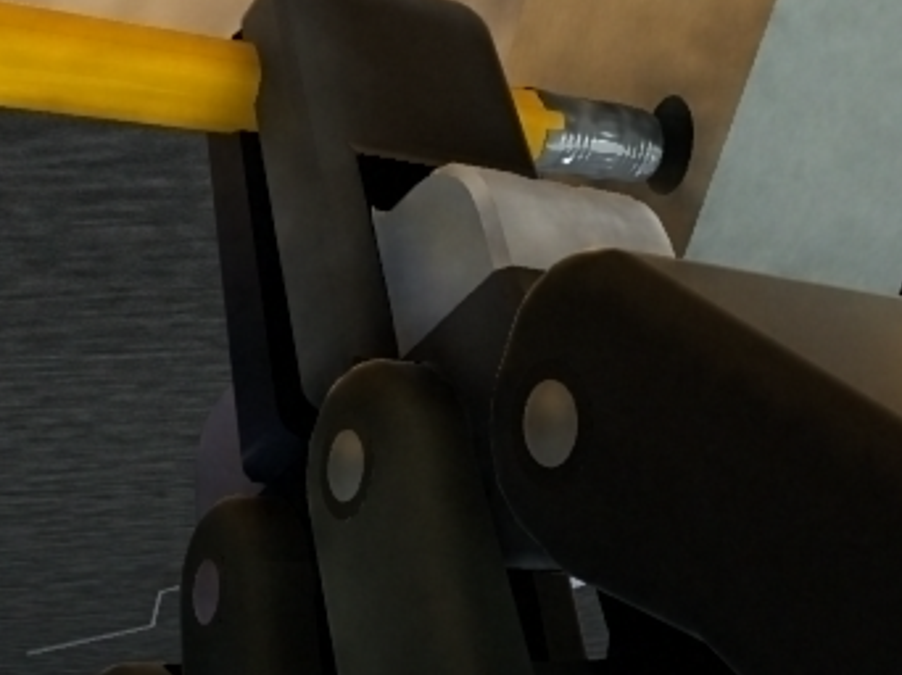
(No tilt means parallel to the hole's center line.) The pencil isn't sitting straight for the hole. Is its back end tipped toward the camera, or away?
Toward

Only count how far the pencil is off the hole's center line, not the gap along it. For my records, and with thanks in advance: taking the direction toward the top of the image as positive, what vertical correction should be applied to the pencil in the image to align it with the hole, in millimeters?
+0.6 mm

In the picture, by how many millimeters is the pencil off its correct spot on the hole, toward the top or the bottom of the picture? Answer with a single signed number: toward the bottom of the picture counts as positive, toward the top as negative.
+0.6 mm

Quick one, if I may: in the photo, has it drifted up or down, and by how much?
Down, 0.6 mm
